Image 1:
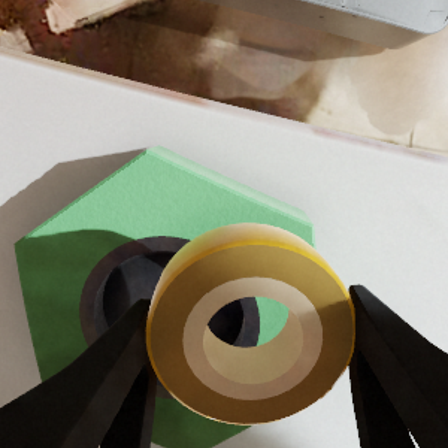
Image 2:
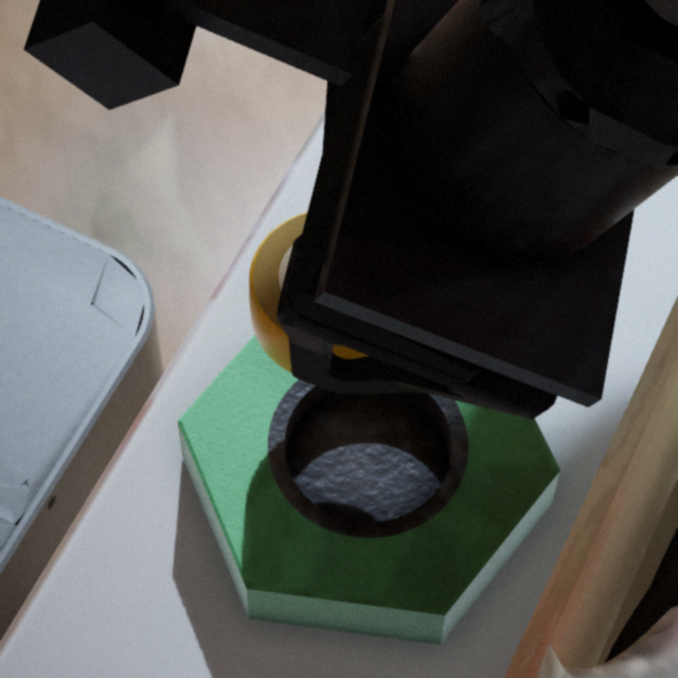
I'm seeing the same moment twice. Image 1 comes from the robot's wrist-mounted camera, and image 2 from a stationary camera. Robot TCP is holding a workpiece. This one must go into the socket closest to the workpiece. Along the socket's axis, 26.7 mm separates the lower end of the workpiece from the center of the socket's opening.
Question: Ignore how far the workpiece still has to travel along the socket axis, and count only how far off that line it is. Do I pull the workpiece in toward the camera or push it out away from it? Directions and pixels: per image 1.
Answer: Push it out away from the camera, 19 mm.

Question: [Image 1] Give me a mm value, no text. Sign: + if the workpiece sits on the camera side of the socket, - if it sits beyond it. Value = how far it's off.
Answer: 19

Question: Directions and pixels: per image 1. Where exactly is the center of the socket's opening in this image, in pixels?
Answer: [167, 323]

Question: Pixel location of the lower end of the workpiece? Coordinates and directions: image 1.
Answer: [246, 309]

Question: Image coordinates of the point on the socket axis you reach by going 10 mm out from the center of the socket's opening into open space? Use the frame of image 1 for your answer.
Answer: [163, 336]

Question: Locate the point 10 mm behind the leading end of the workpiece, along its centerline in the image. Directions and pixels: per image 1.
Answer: [250, 326]

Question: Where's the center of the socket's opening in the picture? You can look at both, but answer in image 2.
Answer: [368, 444]

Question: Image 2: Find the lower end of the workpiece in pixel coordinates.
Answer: [332, 313]

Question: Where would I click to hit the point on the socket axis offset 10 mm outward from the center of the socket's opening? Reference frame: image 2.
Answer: [369, 428]

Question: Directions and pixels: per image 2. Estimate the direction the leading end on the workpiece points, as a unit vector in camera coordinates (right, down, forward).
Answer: [-0.01, 0.51, 0.86]

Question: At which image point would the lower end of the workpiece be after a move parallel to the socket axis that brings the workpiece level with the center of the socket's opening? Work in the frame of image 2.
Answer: [332, 359]

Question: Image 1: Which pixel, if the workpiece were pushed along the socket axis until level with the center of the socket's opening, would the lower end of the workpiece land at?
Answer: [244, 276]

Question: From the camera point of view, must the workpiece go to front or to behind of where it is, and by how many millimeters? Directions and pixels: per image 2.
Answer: To front, 25 mm

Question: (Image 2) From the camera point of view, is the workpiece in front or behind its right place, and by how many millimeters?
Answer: Behind, 25 mm
